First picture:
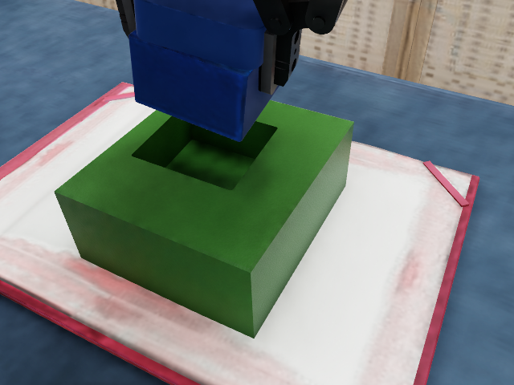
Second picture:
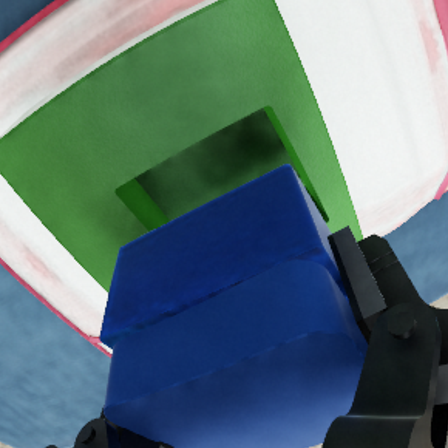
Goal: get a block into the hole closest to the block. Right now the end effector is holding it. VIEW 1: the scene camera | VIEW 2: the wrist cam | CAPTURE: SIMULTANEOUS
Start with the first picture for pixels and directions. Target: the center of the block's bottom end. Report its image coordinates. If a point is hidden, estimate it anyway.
(210, 93)
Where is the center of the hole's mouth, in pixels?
(206, 141)
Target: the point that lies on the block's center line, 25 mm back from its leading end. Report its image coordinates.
(211, 52)
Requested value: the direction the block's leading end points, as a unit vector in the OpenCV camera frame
[-0.09, 0.70, 0.71]
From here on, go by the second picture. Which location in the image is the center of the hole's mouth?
(230, 206)
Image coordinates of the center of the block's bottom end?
(244, 263)
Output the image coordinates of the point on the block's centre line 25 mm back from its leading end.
(252, 319)
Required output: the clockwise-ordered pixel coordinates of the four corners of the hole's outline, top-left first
(113, 189), (278, 99), (329, 221), (193, 290)
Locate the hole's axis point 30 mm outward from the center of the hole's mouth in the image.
(246, 251)
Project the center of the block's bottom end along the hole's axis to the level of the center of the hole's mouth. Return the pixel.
(229, 218)
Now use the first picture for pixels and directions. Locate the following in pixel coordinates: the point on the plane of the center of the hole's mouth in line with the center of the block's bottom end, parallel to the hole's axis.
(214, 138)
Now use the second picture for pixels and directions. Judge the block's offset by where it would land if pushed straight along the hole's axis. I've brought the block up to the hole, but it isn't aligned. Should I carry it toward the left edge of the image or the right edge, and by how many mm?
The right edge, 1.9 mm
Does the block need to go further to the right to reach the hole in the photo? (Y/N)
Y
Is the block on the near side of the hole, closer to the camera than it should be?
No
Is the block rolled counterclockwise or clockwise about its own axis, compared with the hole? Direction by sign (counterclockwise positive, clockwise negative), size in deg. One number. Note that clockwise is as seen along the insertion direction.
2.8
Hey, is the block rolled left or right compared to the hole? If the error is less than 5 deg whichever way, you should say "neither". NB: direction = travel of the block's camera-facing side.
neither
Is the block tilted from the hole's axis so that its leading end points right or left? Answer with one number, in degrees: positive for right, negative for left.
7.6
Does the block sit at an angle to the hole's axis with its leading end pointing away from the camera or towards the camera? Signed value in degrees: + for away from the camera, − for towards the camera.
-1.4
